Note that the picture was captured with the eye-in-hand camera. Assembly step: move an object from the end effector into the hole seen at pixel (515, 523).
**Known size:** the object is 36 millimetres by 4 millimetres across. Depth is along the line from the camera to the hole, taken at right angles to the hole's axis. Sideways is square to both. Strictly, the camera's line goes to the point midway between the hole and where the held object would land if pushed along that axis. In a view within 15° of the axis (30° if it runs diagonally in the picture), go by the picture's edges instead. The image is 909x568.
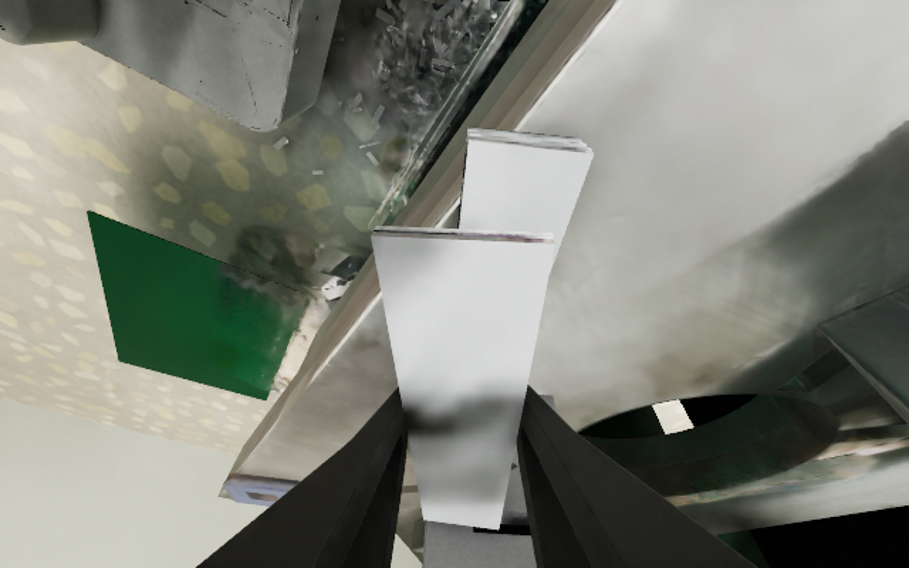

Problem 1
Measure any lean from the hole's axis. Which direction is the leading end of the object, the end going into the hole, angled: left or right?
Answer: right

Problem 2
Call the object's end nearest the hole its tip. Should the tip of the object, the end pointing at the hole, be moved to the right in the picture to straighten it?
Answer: No

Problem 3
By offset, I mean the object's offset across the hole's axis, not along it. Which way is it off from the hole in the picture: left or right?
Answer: Left

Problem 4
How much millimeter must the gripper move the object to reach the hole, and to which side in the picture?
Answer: 20.7 mm to the right

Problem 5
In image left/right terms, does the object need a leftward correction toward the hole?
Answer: No

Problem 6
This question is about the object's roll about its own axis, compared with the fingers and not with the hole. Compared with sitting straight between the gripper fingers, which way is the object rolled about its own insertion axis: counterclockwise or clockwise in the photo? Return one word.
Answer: clockwise

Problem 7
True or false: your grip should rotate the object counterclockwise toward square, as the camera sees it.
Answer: True

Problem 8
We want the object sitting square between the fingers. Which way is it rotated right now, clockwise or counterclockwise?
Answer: Right now it's rotated clockwise, by 6°.

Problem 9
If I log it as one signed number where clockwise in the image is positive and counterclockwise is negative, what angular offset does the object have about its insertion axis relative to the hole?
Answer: 5°

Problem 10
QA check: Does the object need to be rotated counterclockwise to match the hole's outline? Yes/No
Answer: Yes

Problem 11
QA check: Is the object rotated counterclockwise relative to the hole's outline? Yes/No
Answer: No
